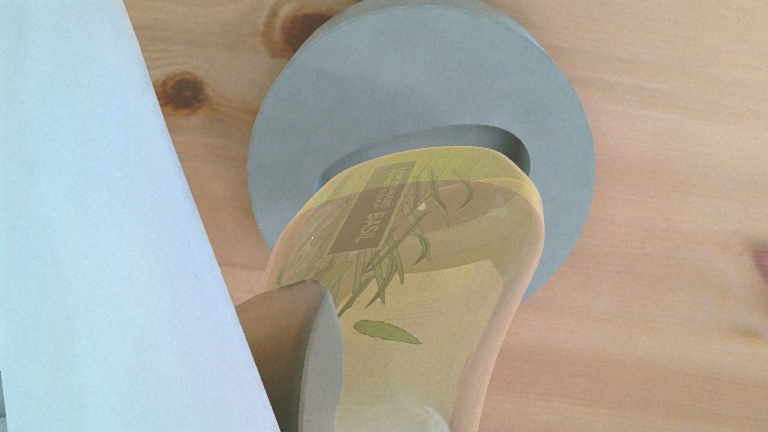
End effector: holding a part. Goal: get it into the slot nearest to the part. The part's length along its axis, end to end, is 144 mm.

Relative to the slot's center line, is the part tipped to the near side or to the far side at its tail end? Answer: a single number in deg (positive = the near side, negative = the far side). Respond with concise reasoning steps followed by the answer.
Leading end at (422, 202)
50 mm back along its center line: (389, 282)
If it were straight, that would be at (423, 275)
The difference has a component of 8.0 px to the far side
At about 3.52 px/mm, that's 8.0 / 3.52 = 2.3 mm
Its tail end leans asin(2.3 / 50) = 3° that way, so its leading end points to the near side
=> -3

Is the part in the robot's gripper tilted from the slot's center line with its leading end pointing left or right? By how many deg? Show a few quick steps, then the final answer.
Leading end at (422, 202)
50 mm back along its center line: (389, 282)
If it were straight, that would be at (423, 275)
The difference has a component of 35.1 px left
At about 3.94 px/mm, that's 35.1 / 3.94 = 8.9 mm
Its tail end leans asin(8.9 / 50) = 10° that way, so its leading end points right
=> Right, 10°

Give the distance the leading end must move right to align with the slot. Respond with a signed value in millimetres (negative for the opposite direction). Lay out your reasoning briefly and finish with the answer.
Leading end at (422, 202), slot at (419, 183)
Gap along the axis ≈ 29.9 mm
Pushed straight in, it lands at (421, 171)
Its miss has a component of 2.3 px right
Scale that way ≈ 2.87 px/mm
Offset = 2.3 / 2.87 = 0.8 mm
=> -0.8

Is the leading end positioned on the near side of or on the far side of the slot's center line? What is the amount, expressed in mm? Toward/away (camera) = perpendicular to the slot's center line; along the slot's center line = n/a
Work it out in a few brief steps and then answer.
Leading end at (422, 202), slot at (419, 183)
Gap along the axis ≈ 29.9 mm
Pushed straight in, it lands at (421, 171)
Its miss has a component of 12.1 px to the near side
Scale that way ≈ 2.7 px/mm
Offset = 12.1 / 2.7 = 4.5 mm
=> Near side, 4.5 mm
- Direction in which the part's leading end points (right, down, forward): [0.21, -0.42, 0.88]
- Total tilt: 11°
